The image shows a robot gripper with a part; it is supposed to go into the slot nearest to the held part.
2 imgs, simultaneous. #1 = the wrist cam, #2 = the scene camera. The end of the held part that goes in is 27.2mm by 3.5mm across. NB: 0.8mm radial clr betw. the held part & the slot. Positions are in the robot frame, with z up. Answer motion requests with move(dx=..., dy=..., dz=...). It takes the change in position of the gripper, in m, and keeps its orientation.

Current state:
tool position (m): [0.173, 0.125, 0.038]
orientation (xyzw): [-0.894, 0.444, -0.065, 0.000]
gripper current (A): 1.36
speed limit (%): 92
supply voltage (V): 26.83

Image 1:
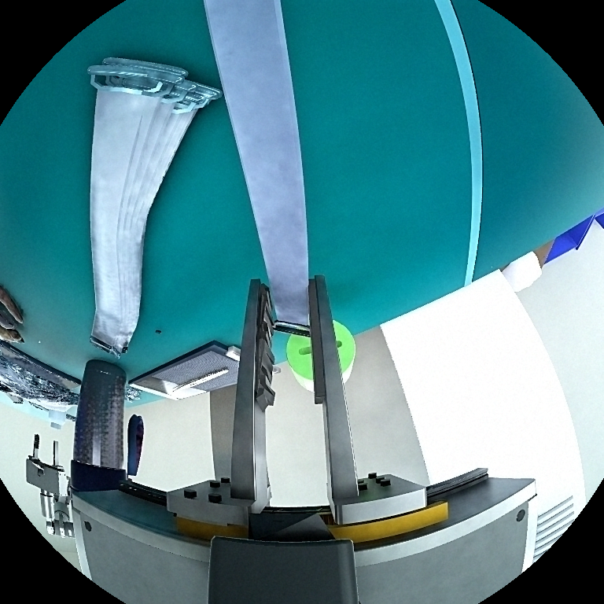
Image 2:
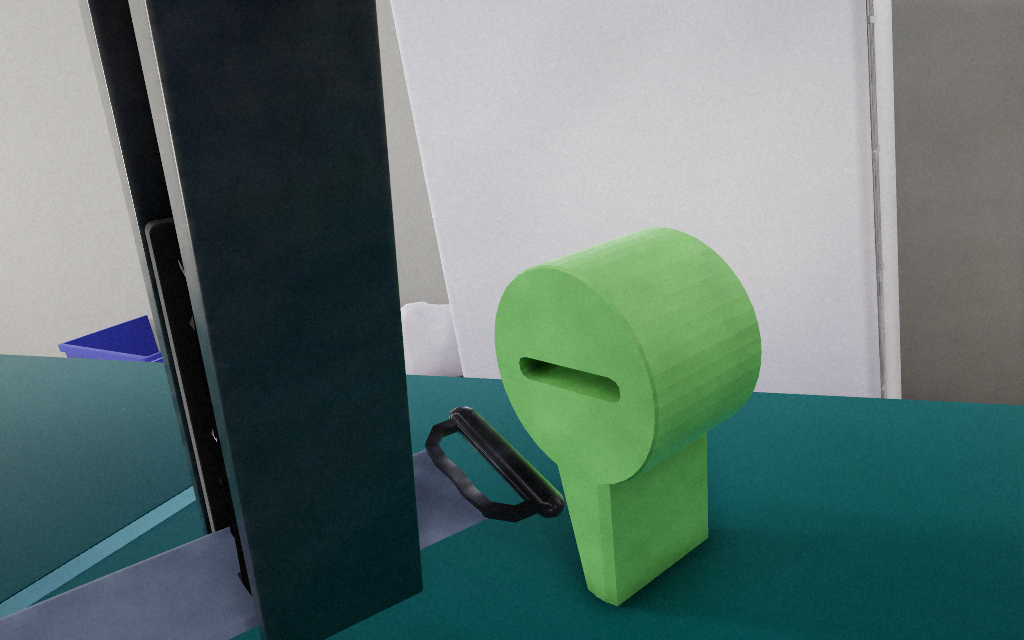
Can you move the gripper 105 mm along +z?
move(dx=0.000, dy=0.000, dz=0.105)
